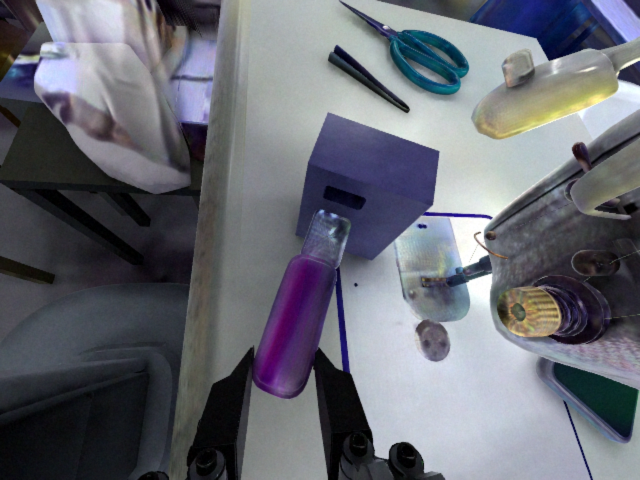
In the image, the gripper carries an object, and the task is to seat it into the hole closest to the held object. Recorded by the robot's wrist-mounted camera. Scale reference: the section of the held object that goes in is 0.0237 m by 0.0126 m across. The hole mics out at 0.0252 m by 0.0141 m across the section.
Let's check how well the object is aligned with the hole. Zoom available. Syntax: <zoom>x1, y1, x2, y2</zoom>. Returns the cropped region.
<zoom>240, 150, 450, 360</zoom>
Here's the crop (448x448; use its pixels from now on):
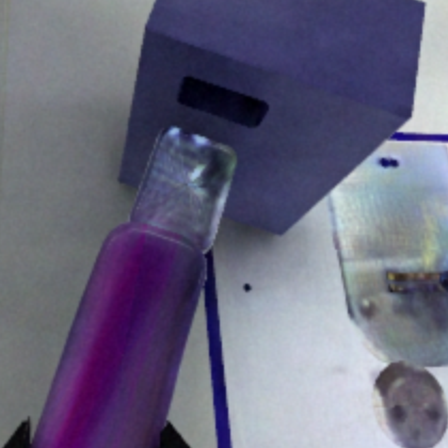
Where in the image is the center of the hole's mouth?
(221,102)
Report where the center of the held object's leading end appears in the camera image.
(199,141)
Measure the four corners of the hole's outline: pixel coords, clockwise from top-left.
(182,73), (272,104), (256,129), (174,101)
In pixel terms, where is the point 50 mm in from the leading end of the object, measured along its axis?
(145,308)
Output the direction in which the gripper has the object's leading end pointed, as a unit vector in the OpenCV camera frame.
[0.29, -0.89, 0.35]
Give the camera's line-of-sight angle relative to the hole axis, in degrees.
56°
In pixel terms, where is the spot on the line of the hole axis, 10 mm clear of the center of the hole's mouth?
(212,132)
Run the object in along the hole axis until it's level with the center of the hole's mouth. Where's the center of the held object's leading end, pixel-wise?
(205,119)
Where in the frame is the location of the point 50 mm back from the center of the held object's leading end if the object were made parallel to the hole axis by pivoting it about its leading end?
(148,306)
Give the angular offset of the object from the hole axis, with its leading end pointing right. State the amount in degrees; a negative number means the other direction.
+1
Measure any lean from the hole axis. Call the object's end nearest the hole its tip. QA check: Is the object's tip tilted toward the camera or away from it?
The tip is tilted 4° toward the camera.
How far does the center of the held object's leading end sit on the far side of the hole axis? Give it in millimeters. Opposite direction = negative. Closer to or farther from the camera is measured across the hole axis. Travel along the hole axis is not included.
+10.6
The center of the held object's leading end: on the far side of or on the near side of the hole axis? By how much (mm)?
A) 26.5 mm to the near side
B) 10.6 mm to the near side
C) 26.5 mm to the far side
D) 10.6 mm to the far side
D
